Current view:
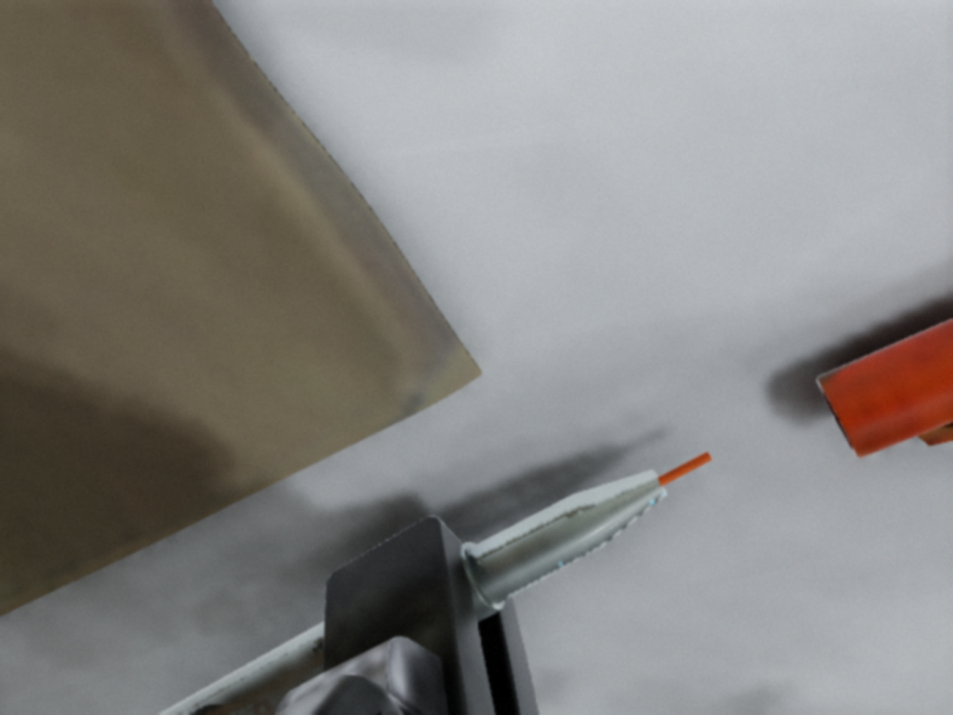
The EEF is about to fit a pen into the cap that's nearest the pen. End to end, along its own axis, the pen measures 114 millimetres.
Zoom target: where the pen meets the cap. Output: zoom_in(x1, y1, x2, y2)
zoom_in(473, 235, 953, 715)
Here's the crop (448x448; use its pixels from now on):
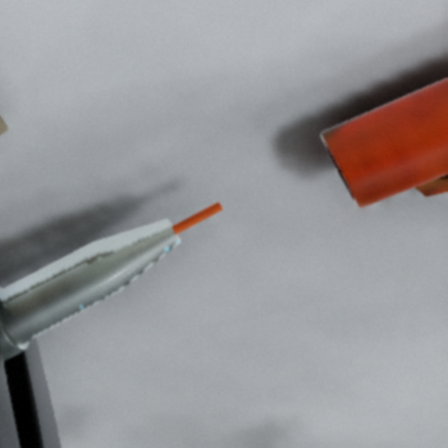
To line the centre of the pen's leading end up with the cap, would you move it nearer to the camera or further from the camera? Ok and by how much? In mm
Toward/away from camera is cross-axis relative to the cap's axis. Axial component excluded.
Hard to tell from this view: somewhere between 7.0 mm nearer and 16.0 mm further. I'd look again from closer, or from another side.
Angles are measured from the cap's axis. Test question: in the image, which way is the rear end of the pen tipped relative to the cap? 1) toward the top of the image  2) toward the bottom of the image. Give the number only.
2
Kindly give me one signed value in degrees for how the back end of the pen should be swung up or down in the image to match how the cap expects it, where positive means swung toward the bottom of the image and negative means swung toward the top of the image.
-5.3°
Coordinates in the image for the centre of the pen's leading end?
(220, 205)
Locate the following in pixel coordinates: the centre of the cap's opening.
(339, 170)
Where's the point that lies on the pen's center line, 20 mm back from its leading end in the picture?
(106, 266)
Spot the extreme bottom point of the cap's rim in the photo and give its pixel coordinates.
(354, 200)
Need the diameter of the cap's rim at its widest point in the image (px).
67
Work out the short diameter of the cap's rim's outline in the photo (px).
3
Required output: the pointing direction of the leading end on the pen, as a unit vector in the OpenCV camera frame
[0.83, -0.51, -0.22]
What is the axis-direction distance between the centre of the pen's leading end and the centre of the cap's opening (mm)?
17.3
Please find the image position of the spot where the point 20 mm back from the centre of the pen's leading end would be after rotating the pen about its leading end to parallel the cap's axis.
(103, 254)
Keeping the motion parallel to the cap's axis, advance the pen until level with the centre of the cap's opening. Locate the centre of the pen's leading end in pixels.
(333, 158)
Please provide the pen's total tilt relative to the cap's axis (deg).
6.8
